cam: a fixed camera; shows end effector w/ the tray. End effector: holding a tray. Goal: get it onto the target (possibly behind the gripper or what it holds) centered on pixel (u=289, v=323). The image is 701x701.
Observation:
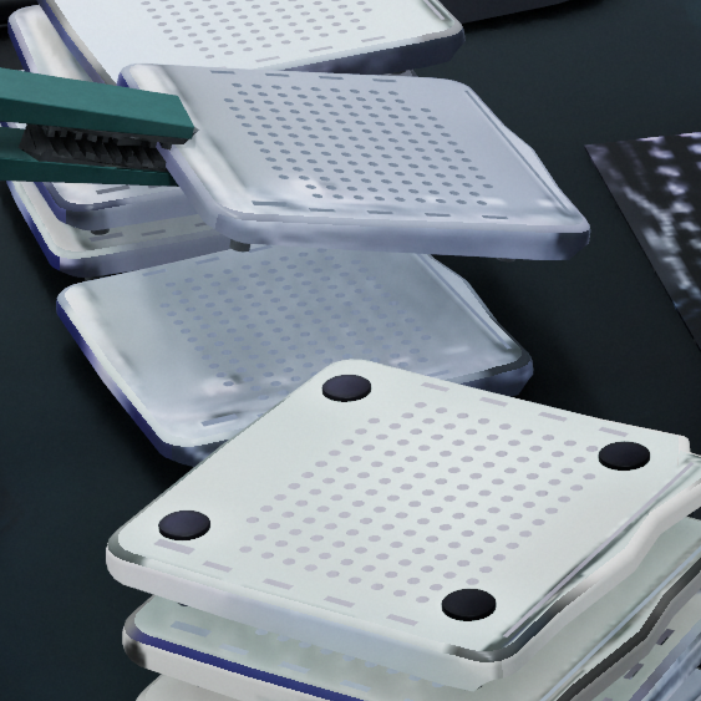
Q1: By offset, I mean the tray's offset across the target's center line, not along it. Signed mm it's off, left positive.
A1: -15.7 mm
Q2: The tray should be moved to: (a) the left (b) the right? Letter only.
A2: a
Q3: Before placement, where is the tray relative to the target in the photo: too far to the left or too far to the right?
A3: It's too far to the right.
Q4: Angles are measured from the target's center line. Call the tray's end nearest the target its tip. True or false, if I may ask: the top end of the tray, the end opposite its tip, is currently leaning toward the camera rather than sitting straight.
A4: False
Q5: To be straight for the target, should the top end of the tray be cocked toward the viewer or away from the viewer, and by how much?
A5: Toward the viewer, 3°
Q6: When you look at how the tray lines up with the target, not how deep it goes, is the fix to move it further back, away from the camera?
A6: Yes
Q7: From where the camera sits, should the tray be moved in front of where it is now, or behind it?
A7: behind
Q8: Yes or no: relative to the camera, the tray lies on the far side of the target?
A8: No
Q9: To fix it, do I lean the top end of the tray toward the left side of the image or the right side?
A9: Left side
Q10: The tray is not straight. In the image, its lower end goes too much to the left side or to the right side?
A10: left
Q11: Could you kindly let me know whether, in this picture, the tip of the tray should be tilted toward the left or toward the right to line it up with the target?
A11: The tip should be tilted toward the right.
